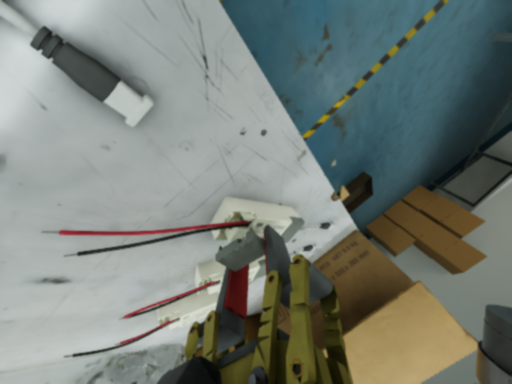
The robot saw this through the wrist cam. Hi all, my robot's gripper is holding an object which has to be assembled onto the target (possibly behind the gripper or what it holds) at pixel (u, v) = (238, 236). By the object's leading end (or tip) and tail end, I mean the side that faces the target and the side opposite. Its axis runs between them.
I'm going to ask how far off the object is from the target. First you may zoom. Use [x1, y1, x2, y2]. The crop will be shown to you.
[200, 190, 300, 290]
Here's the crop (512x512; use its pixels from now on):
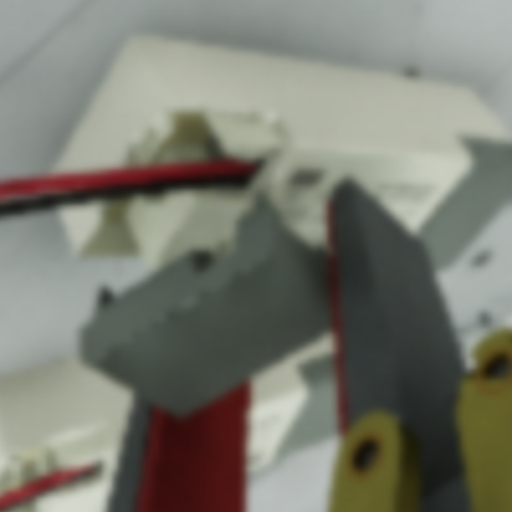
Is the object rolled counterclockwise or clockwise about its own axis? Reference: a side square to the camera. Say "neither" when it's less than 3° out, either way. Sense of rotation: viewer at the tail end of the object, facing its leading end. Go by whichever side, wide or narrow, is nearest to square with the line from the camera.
counterclockwise
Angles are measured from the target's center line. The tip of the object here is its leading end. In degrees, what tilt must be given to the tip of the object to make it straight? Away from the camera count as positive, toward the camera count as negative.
-11°
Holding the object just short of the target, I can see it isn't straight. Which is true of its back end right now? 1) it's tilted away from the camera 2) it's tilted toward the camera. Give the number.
2
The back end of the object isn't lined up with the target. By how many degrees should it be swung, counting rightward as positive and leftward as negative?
+13°
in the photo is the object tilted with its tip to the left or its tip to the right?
right
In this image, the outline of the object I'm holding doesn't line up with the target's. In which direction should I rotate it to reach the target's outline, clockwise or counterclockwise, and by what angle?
Counterclockwise, 25°.
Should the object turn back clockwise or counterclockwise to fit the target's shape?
counterclockwise
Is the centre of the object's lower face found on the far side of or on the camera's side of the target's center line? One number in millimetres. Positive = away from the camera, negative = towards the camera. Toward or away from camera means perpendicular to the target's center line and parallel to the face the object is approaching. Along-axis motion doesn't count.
-2.5
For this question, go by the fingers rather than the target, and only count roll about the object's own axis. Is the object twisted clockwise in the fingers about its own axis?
yes
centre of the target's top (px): (198, 236)
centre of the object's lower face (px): (213, 264)
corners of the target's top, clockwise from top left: (194, 200), (250, 200), (202, 269), (147, 272)
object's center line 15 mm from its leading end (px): (224, 335)
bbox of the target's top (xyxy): [147, 200, 250, 272]
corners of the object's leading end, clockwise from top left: (98, 285), (258, 185), (325, 244), (174, 335)
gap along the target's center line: 8.2 mm
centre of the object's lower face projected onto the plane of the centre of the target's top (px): (197, 229)
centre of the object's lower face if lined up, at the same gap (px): (215, 271)
